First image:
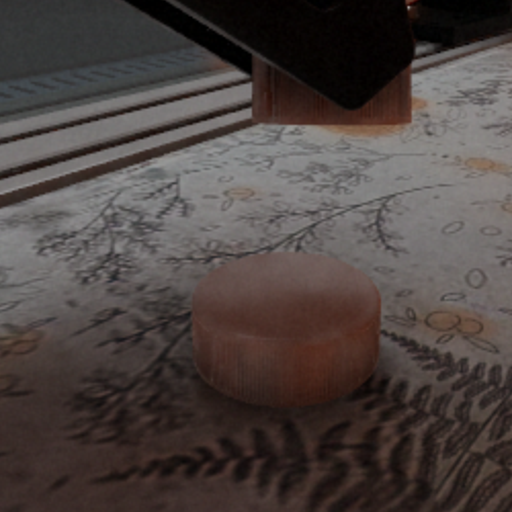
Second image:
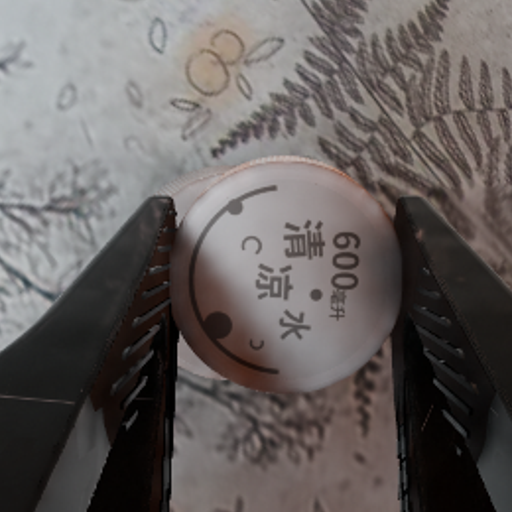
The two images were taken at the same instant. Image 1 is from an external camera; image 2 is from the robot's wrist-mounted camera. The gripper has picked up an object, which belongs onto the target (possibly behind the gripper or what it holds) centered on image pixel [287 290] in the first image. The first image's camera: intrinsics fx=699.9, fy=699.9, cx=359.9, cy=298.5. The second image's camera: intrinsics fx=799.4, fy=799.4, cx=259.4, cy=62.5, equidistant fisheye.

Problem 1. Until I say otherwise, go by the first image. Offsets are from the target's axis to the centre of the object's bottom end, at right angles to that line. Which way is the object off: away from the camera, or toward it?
away
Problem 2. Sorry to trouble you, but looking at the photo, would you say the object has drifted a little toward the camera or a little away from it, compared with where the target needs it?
away
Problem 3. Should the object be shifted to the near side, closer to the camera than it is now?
Yes
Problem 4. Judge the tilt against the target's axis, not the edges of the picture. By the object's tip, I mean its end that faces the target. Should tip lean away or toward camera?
away
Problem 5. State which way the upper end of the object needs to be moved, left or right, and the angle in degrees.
Right, 2 degrees
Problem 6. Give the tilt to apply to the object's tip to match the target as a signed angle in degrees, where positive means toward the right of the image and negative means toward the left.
-2°
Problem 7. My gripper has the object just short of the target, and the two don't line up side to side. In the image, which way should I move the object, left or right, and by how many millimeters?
Left, 8.2 mm
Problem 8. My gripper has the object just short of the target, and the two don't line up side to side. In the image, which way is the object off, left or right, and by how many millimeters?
Right, 8.2 mm
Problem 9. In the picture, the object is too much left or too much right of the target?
Too much right
